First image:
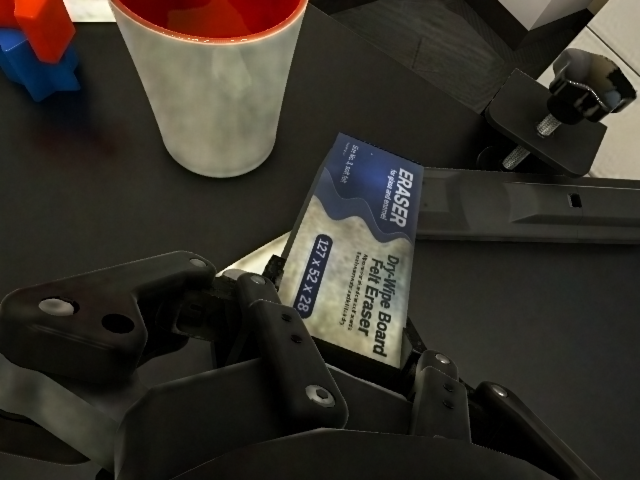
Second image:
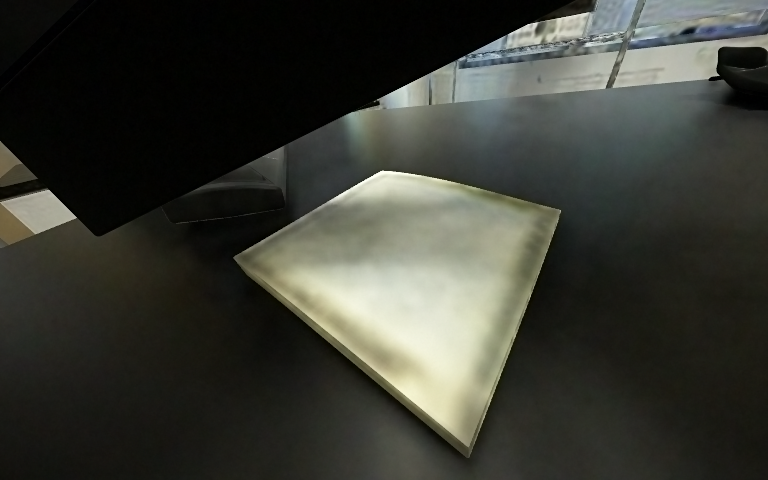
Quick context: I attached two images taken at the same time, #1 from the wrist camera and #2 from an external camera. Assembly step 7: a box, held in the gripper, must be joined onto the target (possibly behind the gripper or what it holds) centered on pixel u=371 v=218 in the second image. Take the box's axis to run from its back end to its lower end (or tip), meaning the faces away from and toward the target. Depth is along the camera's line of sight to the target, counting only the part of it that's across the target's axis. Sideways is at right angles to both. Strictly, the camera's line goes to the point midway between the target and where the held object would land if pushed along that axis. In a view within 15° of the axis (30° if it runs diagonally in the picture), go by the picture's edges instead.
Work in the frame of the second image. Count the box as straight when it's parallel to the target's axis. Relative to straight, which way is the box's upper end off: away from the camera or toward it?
Its upper end is off away from the camera.

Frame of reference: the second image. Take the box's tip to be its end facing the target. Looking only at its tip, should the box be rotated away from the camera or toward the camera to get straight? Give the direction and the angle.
Away from the camera, 5°

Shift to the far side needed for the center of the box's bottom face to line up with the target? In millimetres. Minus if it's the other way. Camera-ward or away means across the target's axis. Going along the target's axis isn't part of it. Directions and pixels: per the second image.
-0.1

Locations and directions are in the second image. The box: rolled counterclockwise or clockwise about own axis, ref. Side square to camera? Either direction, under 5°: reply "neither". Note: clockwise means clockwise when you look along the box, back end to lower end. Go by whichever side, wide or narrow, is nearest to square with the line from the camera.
clockwise

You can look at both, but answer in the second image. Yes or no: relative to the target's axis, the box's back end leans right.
no

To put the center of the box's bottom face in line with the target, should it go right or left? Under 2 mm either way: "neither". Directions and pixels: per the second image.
neither

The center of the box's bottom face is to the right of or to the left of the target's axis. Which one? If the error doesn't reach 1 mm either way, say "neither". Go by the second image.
neither
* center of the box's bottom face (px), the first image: [338, 259]
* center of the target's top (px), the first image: [325, 281]
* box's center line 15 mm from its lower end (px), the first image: [348, 241]
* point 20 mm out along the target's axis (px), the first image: [332, 269]
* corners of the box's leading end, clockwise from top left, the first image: [319, 166], [401, 200], [367, 403], [238, 354]
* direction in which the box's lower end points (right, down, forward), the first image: [-0.29, 0.62, 0.73]
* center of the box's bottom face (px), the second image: [349, 110]
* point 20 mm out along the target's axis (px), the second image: [360, 160]
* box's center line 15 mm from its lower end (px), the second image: [319, 41]
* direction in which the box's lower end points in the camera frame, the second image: [0.39, 0.77, 0.50]
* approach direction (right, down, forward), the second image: [0.13, 0.80, 0.58]
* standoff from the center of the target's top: 33.1 mm
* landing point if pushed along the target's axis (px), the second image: [370, 218]
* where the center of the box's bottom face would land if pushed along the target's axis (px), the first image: [325, 281]
